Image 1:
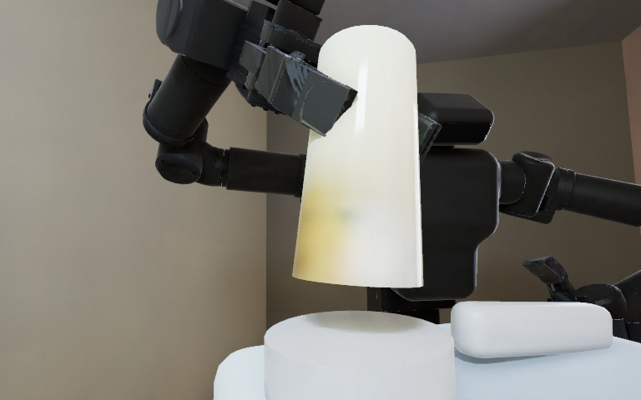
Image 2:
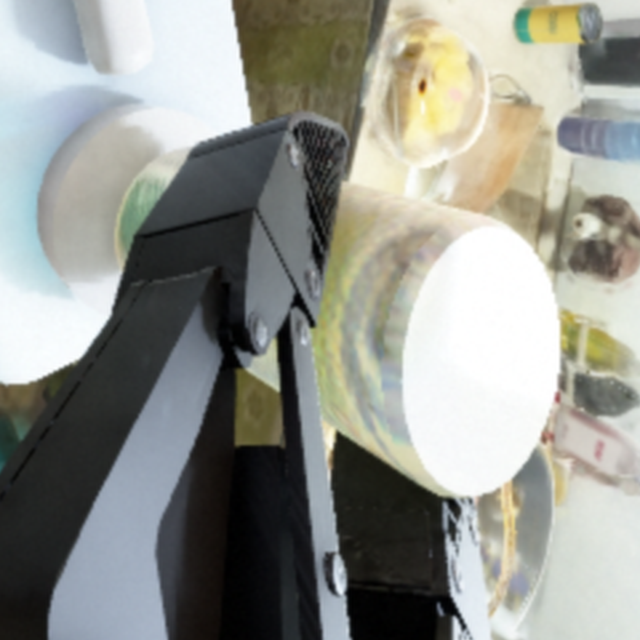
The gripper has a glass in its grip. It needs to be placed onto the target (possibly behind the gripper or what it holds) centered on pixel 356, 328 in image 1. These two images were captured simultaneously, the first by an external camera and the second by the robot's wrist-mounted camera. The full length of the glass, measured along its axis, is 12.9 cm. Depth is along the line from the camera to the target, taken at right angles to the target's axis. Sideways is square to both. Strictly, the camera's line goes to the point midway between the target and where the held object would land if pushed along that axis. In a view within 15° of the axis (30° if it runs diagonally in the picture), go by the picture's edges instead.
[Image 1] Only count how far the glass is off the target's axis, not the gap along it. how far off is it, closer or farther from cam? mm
closer, 2.4 mm

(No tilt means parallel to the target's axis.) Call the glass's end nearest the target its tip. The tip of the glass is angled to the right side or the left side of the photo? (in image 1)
It is angled to the left side.

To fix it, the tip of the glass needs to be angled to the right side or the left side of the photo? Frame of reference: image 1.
It needs to be angled to the right side.

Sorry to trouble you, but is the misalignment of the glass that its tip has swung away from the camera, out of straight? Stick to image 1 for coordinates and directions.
No

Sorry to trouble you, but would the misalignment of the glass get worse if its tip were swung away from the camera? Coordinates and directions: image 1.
No
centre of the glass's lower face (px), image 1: [356, 279]
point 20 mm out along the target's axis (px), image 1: [355, 289]
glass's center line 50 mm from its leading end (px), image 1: [360, 186]
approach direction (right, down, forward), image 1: [0.01, 1.00, -0.09]
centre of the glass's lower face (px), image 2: [191, 228]
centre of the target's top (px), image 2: [157, 213]
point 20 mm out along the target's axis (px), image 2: [179, 225]
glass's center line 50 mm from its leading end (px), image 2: [262, 258]
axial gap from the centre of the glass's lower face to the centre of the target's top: 25.7 mm
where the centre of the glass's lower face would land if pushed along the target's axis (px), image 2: [162, 212]
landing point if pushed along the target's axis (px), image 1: [357, 329]
